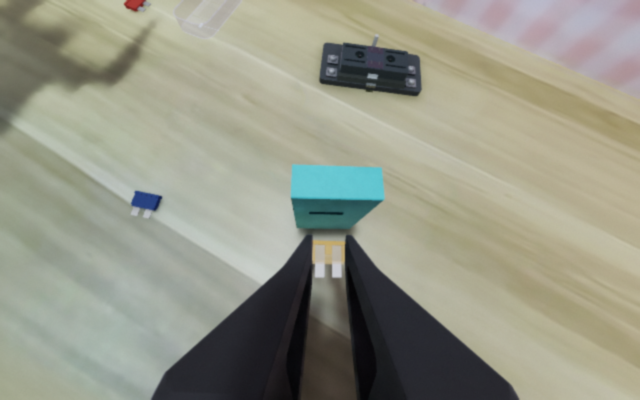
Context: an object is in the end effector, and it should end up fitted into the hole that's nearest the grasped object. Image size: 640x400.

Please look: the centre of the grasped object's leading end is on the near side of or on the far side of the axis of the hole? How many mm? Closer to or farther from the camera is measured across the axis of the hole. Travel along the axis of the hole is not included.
Hard to tell from this view: probably between 3.0 mm to the near side and 7.0 mm to the far side. I'd look again from closer, or from another side.
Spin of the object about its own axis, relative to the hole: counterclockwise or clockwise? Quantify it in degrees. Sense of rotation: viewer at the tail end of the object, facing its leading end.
Clockwise, 9 degrees
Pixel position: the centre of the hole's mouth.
x=326, y=213
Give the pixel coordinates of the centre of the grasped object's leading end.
x=328, y=241
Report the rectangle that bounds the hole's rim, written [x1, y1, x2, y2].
[308, 211, 344, 214]
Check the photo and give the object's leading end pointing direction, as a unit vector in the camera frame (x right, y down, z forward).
[0.01, -0.96, 0.29]
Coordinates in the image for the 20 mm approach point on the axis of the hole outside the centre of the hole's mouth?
x=326, y=250
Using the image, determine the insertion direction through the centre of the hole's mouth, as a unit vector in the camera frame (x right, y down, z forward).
[0.00, -0.95, 0.30]
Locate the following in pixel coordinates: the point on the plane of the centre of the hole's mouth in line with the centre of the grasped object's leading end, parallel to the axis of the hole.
x=328, y=213
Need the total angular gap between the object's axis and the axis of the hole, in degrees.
1 degree
